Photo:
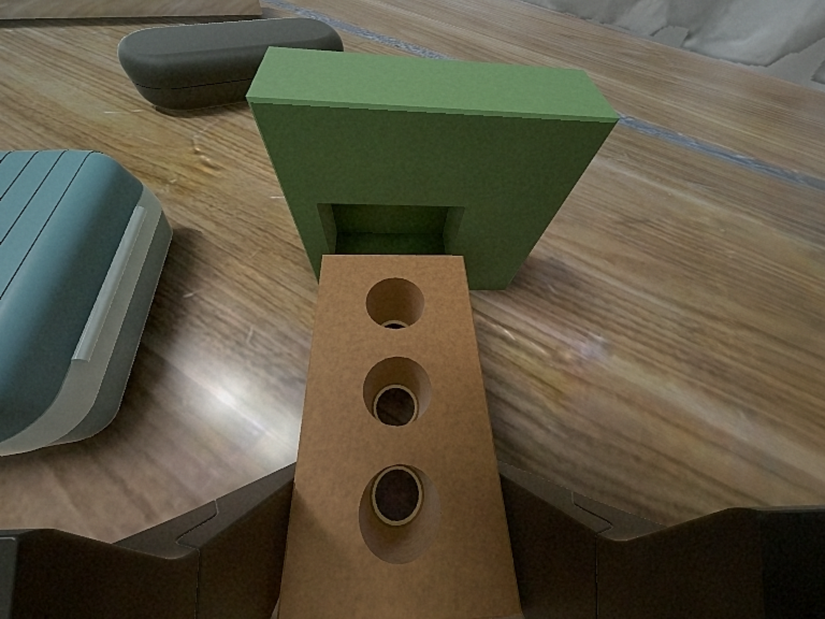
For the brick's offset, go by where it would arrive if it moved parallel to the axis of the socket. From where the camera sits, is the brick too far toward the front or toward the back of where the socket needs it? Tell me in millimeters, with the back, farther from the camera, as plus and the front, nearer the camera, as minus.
+9 mm
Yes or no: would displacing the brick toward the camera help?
Yes
